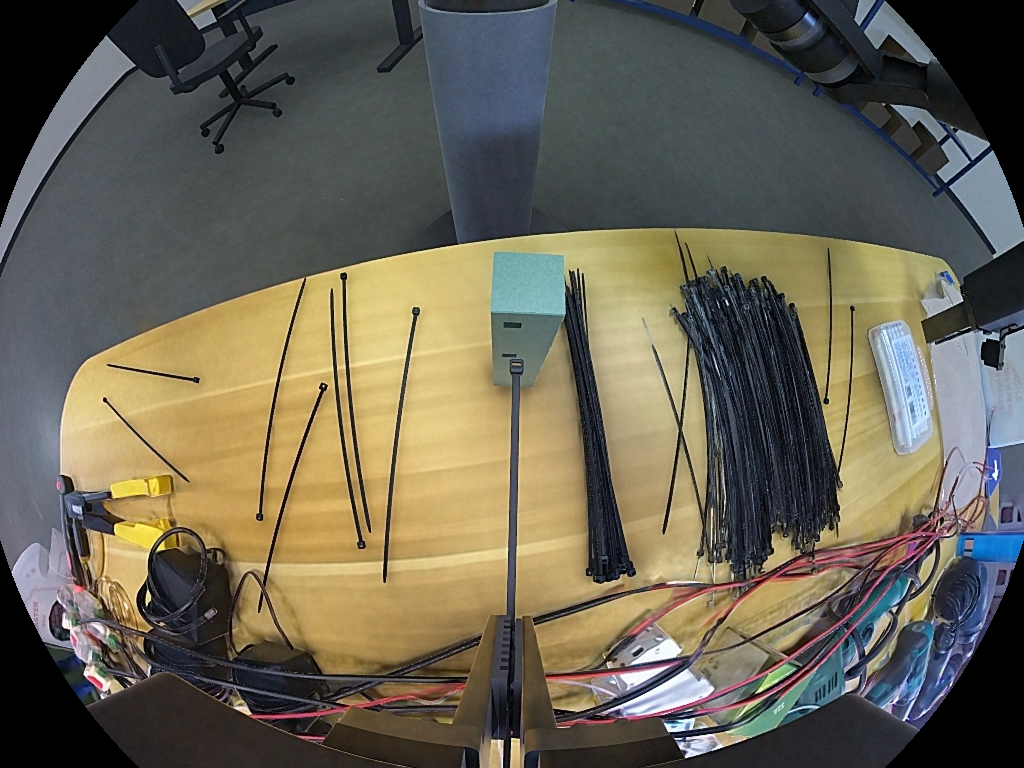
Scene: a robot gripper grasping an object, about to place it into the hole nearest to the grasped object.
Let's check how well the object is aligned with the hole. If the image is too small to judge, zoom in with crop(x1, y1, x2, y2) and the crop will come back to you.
crop(450, 280, 580, 410)
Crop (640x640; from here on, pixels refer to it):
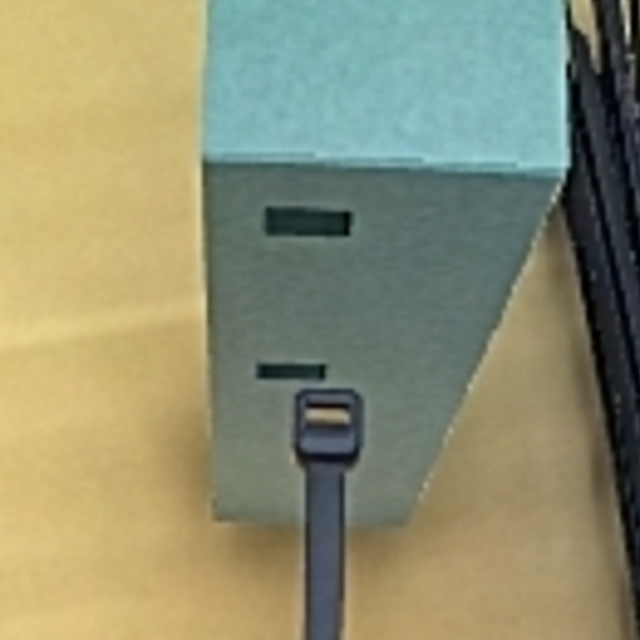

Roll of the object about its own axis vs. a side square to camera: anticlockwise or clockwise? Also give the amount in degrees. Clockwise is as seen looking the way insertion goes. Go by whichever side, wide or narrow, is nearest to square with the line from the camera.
Unclear from this view: probably between 15.0° clockwise and 19.0° anticlockwise. A closer look or another angle would help.

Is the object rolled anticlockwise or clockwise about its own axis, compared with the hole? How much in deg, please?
Unclear from this view: somewhere between 7.0° clockwise and 27.0° anticlockwise. I'd look again from closer, or from another side.

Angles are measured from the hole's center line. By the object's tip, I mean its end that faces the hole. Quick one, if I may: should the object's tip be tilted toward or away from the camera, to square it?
Toward

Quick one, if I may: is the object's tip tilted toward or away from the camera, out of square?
Away

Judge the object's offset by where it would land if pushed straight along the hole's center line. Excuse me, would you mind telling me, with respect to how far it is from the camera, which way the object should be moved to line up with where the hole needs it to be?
Farther from the camera

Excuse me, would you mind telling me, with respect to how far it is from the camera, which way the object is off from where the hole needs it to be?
Too near the camera
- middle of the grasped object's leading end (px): (327, 396)
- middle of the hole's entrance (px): (307, 222)
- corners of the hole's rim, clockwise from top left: (263, 207), (354, 210), (349, 237), (262, 234)
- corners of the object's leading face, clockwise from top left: (294, 385), (363, 387), (360, 406), (293, 404)
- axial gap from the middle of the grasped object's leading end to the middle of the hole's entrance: 15 mm
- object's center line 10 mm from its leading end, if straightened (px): (324, 526)
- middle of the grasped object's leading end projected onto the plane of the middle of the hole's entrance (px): (332, 206)
